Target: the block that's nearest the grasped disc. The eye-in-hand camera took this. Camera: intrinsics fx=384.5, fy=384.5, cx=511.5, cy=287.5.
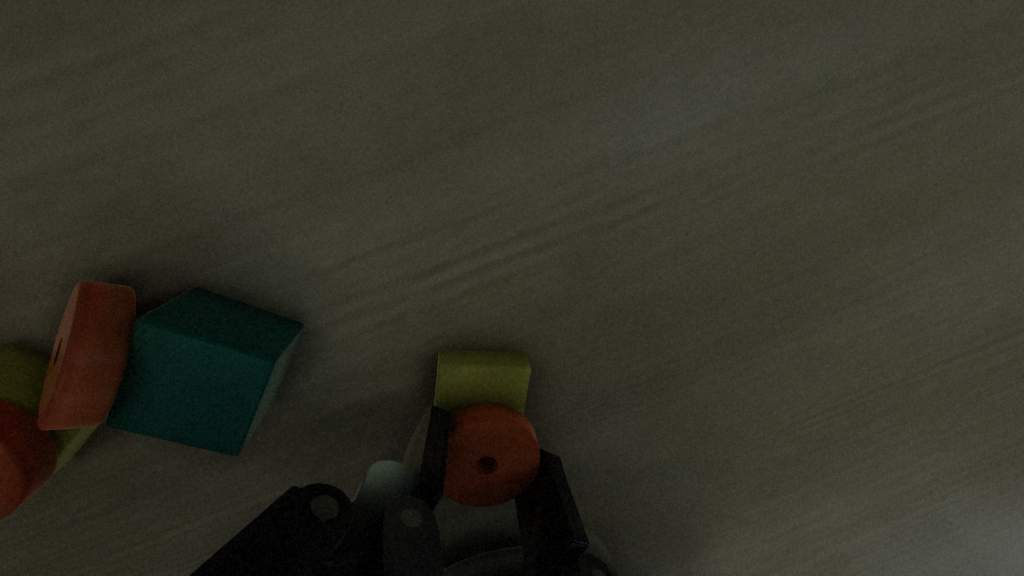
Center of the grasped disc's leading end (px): [484, 444]
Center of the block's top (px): [481, 404]
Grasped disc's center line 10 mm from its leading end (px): [485, 465]
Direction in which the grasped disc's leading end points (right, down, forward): [-0.10, -0.33, 0.94]
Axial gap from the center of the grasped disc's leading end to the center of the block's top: 1.4 mm
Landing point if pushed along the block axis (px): [484, 441]
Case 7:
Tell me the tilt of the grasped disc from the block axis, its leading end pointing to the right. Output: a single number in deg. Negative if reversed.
4
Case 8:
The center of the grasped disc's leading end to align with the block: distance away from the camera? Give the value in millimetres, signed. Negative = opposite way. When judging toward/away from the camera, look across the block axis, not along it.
-15.6
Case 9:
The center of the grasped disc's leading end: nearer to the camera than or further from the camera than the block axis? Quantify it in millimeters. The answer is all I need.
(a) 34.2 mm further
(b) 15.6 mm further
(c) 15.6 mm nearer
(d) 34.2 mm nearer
b
